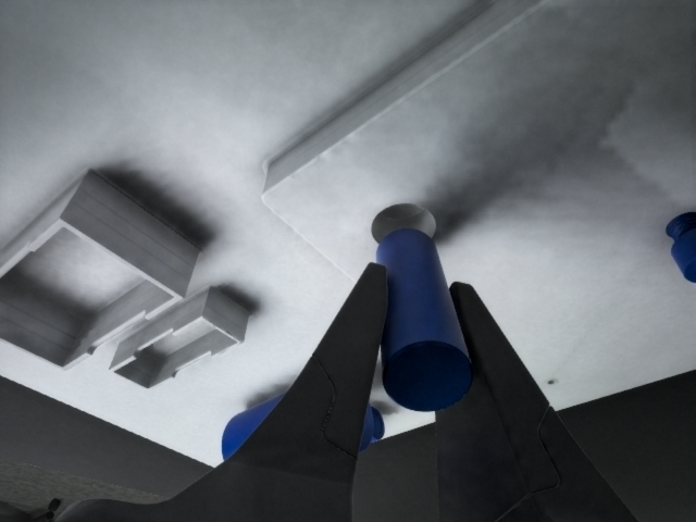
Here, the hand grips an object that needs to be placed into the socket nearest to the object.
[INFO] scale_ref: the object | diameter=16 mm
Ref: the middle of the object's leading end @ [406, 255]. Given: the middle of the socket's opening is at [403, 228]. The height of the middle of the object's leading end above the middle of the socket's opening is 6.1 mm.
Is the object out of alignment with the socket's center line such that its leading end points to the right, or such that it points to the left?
left
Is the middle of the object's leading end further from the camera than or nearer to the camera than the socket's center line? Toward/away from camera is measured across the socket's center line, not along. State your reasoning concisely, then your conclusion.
Leading end at [406, 255], socket at [403, 228]
Gap along the axis ≈ 6.1 mm
Pushed straight in, it lands at [404, 239]
Its miss has a component of 10.9 px further from the camera
Scale that way ≈ 2.74 px/mm
Offset = 10.9 / 2.74 = 4.0 mm
So: further
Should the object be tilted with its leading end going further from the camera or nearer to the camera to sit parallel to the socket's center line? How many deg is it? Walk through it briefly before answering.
Leading end at [406, 255]
30 mm back along its center line: [417, 319]
If it were straight, that would be at [414, 351]
The difference has a component of 26.2 px nearer to the camera
At about 2.75 px/mm, that's 26.2 / 2.75 = 9.5 mm
Its tail end leans asin(9.5 / 30) = 18° that way, so its leading end points further from the camera
So: nearer, 18 degrees
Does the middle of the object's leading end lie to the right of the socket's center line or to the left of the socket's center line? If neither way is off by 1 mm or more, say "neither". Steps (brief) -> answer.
Leading end at [406, 255], socket at [403, 228]
Gap along the axis ≈ 6.1 mm
Pushed straight in, it lands at [404, 239]
Its miss has a component of 0.5 px to the right
Scale that way ≈ 3.76 px/mm
Offset = 0.5 / 3.76 = 0.1 mm
So: neither
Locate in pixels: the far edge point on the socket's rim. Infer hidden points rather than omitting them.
[405, 251]
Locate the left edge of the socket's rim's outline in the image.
[371, 231]
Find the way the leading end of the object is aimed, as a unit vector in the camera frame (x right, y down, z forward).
[0.03, -0.45, 0.89]
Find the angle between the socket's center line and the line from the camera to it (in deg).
42 degrees
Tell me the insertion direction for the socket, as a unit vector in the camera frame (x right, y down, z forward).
[0.02, -0.71, 0.70]
